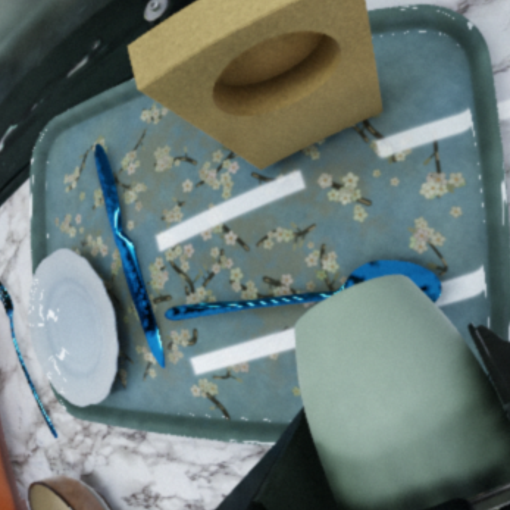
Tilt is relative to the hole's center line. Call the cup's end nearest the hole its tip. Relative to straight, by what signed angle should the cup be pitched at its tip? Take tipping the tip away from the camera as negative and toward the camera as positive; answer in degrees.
+16°
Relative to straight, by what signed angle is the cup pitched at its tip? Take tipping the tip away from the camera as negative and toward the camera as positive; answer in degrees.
-16°
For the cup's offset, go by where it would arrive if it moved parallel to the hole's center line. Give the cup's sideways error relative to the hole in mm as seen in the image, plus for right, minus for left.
-10.4 mm
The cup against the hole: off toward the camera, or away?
toward the camera
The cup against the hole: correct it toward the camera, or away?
away
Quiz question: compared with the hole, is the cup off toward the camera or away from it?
Toward it
